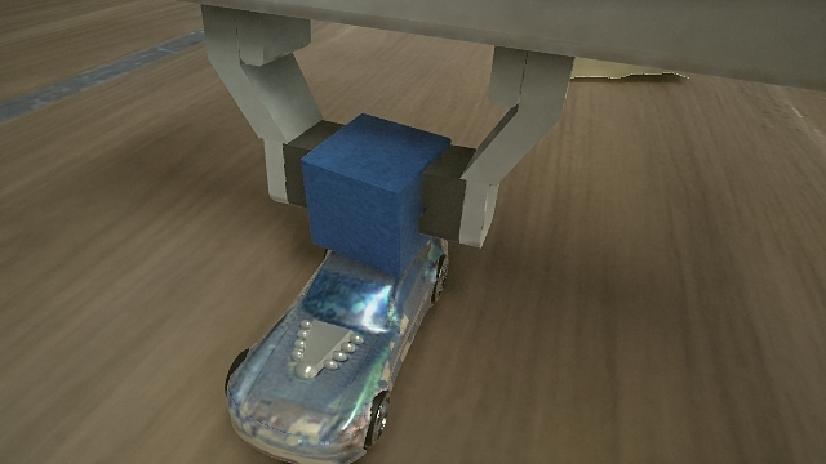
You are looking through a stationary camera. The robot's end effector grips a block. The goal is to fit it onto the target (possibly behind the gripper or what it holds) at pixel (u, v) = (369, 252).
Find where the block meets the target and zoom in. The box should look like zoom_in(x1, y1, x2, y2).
zoom_in(290, 110, 510, 330)
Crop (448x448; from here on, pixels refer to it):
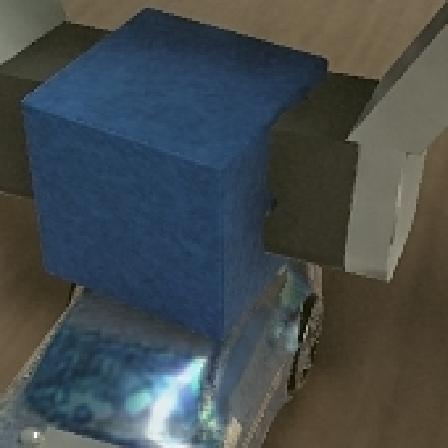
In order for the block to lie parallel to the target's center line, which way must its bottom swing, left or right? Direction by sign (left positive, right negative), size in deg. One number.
2
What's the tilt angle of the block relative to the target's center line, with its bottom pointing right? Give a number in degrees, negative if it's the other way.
2
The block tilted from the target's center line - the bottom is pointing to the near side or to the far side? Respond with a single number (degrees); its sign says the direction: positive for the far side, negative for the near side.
5
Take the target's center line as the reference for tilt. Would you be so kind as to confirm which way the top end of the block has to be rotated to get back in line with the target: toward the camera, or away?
Away
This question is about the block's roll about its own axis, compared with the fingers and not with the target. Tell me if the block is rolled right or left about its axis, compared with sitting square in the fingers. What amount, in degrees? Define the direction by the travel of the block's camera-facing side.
left, 10 degrees
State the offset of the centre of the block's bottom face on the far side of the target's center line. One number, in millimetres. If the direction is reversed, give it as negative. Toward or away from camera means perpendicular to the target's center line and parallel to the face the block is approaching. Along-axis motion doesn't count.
6
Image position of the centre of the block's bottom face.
(184, 248)
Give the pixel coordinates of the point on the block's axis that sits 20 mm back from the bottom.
(180, 114)
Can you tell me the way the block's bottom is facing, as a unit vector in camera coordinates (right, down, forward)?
[-0.02, 0.76, 0.65]
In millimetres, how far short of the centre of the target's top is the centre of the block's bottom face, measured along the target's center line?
2 mm
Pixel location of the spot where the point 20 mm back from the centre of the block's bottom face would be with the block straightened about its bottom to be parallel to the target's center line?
(187, 106)
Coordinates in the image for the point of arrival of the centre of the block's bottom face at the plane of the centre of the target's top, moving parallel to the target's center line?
(184, 261)
